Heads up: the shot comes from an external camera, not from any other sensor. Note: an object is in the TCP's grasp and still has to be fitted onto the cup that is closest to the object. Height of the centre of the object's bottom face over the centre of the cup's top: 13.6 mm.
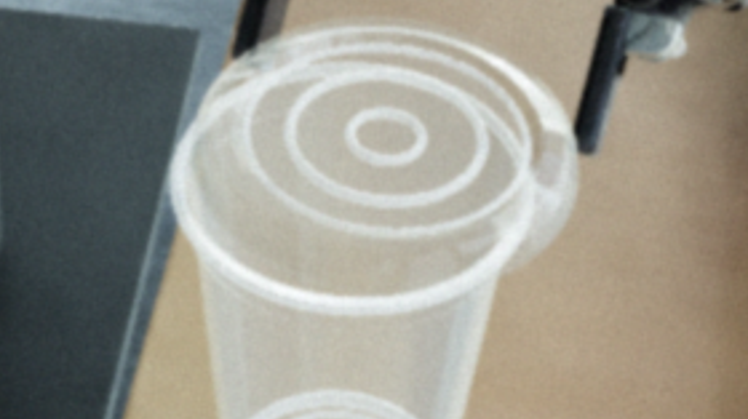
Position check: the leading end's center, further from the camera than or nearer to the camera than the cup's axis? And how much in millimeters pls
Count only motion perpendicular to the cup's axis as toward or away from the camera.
8 mm nearer
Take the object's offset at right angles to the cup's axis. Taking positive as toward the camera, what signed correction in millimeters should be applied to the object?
-8 mm
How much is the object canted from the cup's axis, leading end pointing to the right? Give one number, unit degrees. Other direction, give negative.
-1
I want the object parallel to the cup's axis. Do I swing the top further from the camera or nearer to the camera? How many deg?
1° nearer
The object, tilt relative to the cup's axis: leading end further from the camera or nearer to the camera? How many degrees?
1° nearer
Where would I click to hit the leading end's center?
[383, 160]
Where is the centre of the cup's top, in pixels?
[352, 177]
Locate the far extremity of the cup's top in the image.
[360, 60]
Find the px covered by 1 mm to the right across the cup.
3.9
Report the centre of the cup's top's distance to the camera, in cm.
66.8 cm
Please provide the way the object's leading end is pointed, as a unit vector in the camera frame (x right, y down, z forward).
[-0.03, 0.76, 0.64]
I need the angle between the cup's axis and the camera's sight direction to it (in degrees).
47
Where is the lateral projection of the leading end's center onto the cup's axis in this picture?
[354, 137]
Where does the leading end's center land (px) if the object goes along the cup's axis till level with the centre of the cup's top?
[381, 200]
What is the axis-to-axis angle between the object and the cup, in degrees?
2
